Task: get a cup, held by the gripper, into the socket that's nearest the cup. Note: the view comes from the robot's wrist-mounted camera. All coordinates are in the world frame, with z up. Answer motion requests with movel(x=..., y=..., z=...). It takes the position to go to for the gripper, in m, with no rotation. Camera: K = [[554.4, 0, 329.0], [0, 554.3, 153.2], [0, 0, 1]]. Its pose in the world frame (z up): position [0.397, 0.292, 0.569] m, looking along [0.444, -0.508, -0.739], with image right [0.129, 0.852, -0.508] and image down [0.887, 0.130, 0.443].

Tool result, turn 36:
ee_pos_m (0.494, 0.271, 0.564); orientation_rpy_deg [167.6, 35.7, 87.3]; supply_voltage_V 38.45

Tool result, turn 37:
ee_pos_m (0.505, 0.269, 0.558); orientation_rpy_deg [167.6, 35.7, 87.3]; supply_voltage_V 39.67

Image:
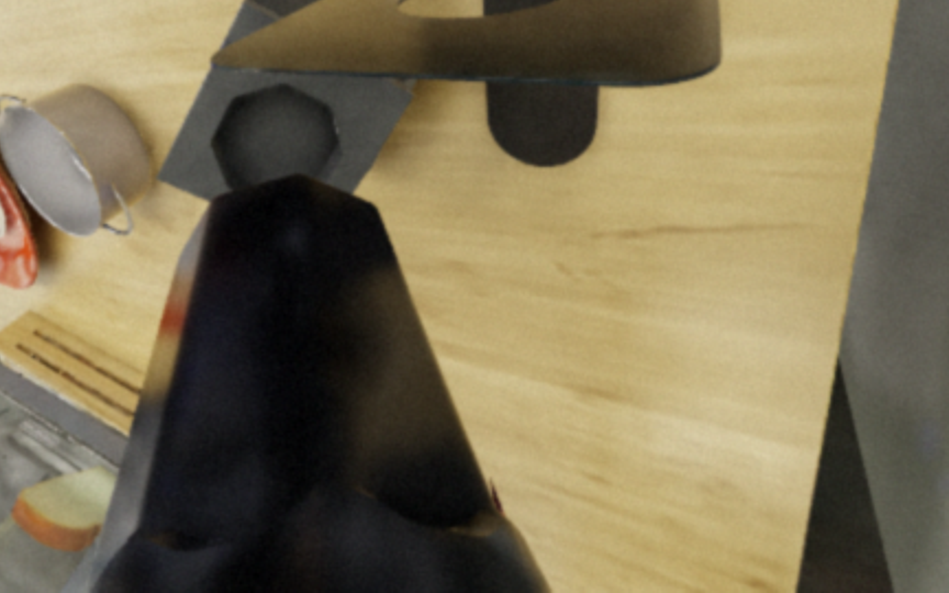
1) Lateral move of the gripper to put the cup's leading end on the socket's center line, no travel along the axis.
movel(x=0.513, y=0.267, z=0.560)
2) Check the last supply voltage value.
39.67 V
